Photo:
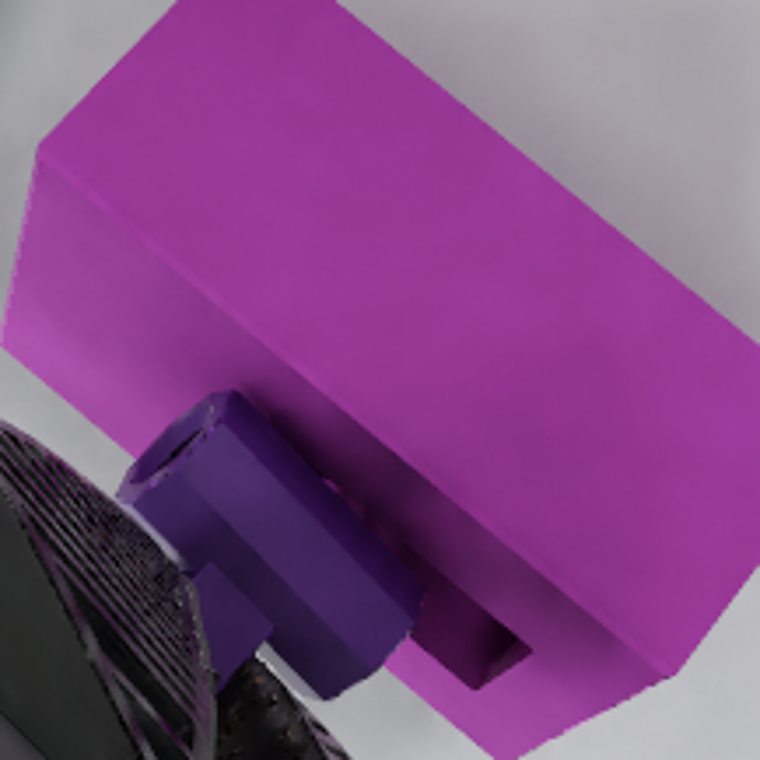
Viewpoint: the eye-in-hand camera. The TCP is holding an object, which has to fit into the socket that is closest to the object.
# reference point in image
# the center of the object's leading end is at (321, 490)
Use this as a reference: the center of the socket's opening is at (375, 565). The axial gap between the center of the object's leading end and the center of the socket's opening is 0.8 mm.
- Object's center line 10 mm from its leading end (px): (242, 577)
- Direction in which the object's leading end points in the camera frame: [0.66, -0.72, 0.20]
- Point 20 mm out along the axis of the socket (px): (233, 738)
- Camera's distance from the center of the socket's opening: 18.7 cm
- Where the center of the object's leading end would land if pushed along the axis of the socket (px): (326, 483)
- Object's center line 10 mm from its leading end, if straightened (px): (247, 577)
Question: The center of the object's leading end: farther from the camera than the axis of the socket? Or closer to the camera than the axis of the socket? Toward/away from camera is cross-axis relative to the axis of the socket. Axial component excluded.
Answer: Closer
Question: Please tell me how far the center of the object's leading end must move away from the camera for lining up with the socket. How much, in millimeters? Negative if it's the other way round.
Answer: 8
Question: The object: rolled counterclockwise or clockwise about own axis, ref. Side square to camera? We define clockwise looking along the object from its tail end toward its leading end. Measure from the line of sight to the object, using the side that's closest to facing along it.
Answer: Clockwise
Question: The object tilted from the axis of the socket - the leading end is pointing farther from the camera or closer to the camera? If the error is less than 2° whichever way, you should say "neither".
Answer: Closer
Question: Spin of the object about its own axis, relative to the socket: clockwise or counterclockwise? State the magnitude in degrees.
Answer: Clockwise, 17.5°
